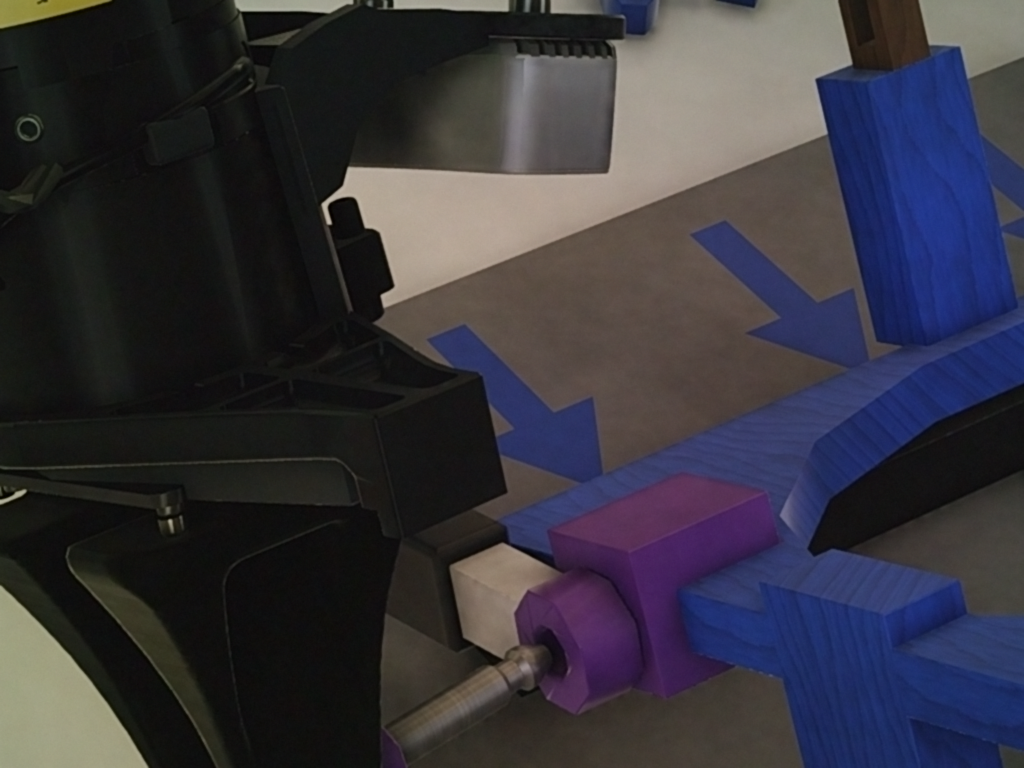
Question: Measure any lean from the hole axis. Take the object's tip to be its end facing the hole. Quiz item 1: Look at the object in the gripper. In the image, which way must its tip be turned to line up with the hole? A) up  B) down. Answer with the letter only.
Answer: B

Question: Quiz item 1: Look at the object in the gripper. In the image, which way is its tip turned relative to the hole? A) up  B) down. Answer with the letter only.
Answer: A

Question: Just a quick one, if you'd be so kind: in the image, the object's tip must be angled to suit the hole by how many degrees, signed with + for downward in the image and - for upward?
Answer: +5°

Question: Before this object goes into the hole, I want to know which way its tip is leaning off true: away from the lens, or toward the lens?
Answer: Away from the lens
